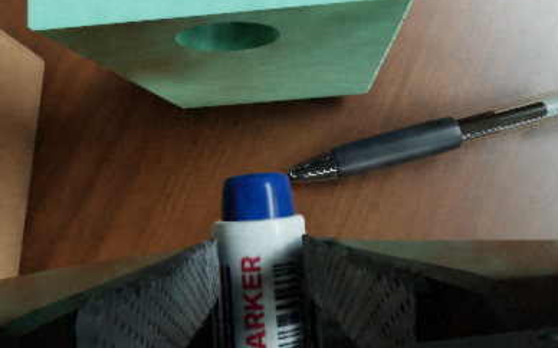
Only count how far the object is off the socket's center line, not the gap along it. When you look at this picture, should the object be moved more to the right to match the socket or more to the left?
left
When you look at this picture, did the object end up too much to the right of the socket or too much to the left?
right
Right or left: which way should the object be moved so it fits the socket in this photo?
left
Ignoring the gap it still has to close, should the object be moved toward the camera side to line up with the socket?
Yes
